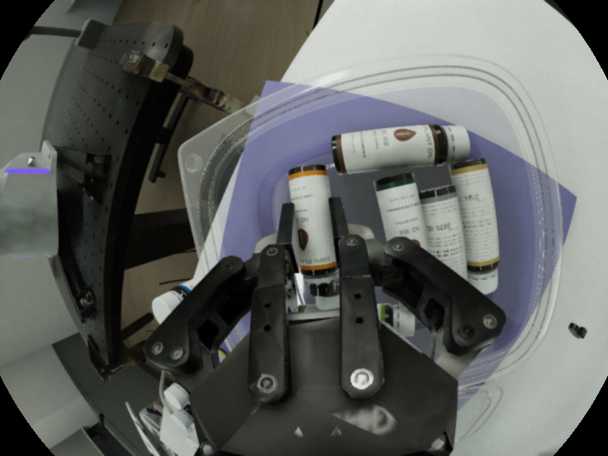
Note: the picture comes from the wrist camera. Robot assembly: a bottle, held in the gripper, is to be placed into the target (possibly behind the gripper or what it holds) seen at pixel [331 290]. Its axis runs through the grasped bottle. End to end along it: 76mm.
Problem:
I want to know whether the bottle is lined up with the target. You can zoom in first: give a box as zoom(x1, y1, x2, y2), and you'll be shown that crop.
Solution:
zoom(260, 190, 390, 320)
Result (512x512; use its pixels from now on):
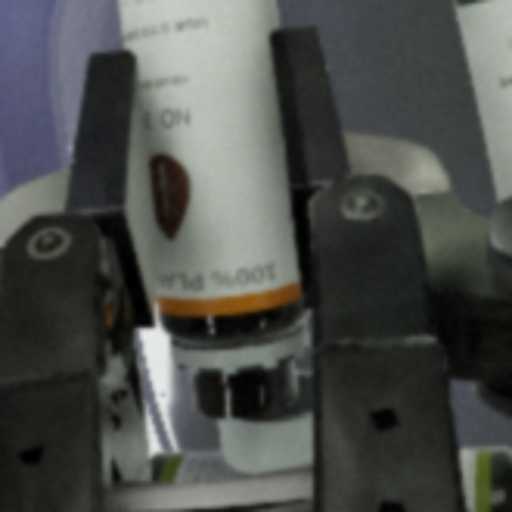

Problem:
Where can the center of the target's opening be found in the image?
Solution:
(281, 394)

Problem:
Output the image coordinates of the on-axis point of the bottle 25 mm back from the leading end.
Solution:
(227, 246)

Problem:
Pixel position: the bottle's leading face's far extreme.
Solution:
(245, 387)

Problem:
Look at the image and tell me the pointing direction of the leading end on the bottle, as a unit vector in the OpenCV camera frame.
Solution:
[0.13, 0.99, 0.03]

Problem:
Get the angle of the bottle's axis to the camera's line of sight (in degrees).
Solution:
72

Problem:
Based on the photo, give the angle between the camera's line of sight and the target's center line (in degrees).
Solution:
68

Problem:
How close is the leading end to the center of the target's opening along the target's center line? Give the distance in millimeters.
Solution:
1 mm

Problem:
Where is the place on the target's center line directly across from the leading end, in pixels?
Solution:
(281, 387)

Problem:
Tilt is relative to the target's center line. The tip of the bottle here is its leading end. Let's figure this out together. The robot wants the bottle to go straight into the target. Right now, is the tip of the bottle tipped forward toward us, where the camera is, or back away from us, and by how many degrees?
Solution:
Forward toward us, 5 degrees.

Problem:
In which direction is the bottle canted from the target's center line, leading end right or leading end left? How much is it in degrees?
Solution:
1° right

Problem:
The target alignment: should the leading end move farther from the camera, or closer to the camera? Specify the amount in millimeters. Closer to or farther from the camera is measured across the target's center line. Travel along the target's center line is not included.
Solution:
5 mm farther

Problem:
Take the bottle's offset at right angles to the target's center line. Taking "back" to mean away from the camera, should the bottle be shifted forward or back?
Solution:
back

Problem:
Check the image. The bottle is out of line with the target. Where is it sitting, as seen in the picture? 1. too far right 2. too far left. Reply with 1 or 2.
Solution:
2

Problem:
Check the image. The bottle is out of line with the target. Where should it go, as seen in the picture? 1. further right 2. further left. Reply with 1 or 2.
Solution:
1
